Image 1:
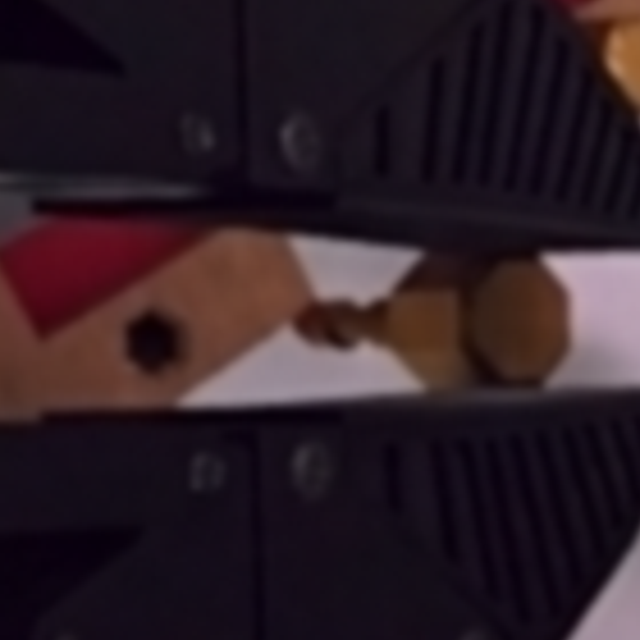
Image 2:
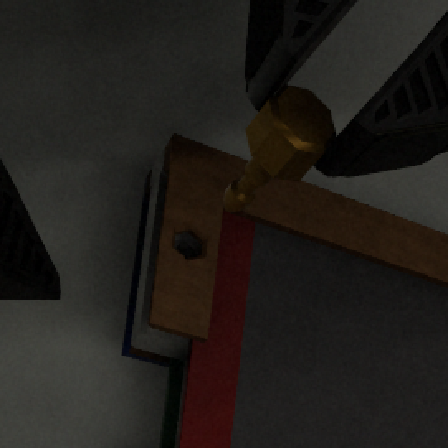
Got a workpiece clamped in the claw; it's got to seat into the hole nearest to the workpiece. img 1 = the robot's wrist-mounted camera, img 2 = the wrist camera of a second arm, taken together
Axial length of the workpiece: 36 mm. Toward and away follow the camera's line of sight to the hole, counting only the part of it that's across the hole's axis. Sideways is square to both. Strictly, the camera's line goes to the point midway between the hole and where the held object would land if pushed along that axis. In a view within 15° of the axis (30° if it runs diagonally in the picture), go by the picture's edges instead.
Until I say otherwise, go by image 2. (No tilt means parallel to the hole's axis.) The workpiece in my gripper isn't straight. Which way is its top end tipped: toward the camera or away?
Away from the camera.
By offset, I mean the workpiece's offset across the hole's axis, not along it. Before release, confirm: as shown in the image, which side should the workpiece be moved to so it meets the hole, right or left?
Left
